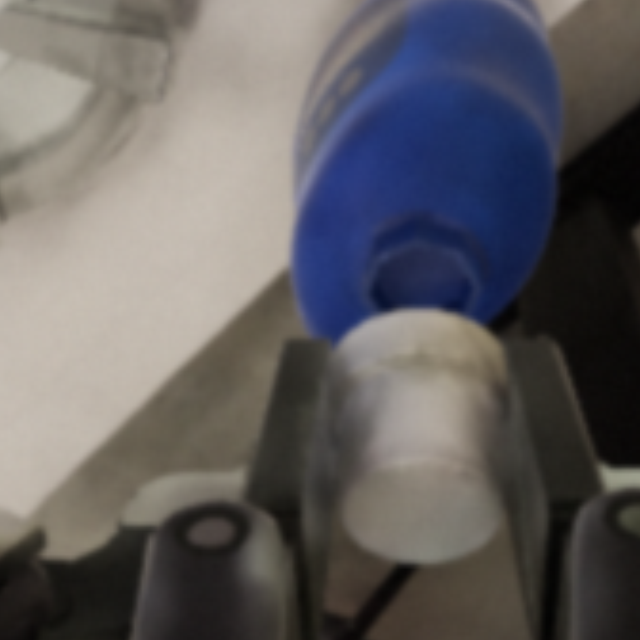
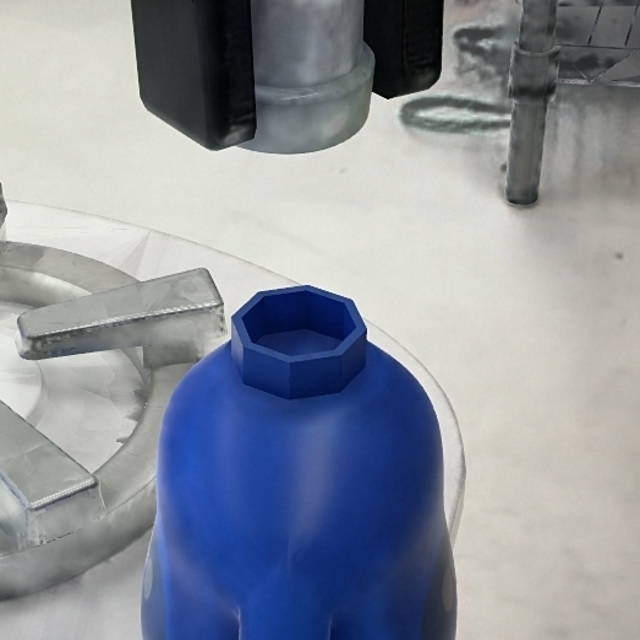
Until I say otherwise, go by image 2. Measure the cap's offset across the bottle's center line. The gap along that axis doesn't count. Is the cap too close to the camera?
No.

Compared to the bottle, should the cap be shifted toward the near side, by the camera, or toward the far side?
Toward the near side, 4.9 mm.

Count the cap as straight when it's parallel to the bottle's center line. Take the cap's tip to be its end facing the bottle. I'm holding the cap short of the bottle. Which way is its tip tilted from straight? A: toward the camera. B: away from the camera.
B

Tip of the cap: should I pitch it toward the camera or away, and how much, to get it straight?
Toward, 5.4°

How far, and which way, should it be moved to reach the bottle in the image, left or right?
3.0 mm right

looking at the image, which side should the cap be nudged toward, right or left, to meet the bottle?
right

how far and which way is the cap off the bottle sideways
3.0 mm left

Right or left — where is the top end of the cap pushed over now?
It is pushed over to the right.

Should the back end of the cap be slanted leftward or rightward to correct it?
It should be slanted leftward.
